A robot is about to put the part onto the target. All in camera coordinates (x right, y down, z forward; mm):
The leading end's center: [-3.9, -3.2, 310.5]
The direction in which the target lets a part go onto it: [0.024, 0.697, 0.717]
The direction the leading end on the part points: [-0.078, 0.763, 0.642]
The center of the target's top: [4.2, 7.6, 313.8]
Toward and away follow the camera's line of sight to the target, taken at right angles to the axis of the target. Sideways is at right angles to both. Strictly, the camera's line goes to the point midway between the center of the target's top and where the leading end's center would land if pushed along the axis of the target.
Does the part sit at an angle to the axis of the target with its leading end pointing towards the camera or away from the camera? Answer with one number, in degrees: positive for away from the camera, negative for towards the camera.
-6

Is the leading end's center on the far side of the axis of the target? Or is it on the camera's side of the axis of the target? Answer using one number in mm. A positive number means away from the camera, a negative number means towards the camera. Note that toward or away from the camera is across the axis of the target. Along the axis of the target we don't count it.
5.6

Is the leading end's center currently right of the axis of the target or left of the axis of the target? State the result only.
left

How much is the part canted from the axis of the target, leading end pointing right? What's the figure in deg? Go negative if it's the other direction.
-6
